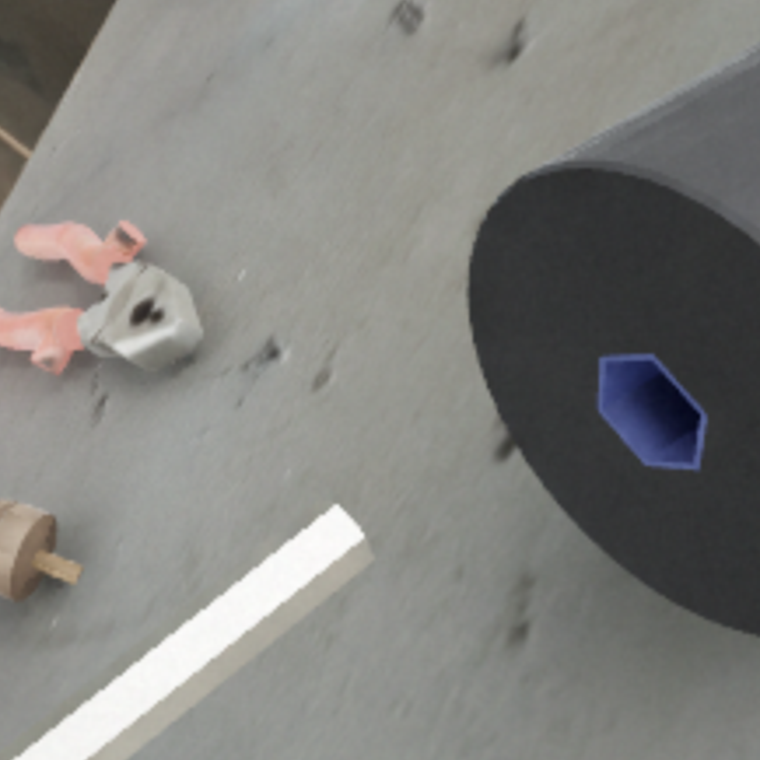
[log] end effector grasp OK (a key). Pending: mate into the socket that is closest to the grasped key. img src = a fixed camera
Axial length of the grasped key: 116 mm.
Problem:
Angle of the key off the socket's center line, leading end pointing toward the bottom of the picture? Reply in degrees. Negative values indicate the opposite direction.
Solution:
-6.7
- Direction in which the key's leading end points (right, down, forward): [0.78, -0.61, 0.12]
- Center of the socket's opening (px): [648, 412]
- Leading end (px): [347, 528]

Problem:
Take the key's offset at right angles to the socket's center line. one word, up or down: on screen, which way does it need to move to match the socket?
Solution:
down
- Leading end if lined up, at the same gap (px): [385, 580]

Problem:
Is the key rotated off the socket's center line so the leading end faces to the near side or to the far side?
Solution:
Near side
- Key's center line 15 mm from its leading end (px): [217, 634]
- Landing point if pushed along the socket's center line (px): [608, 365]
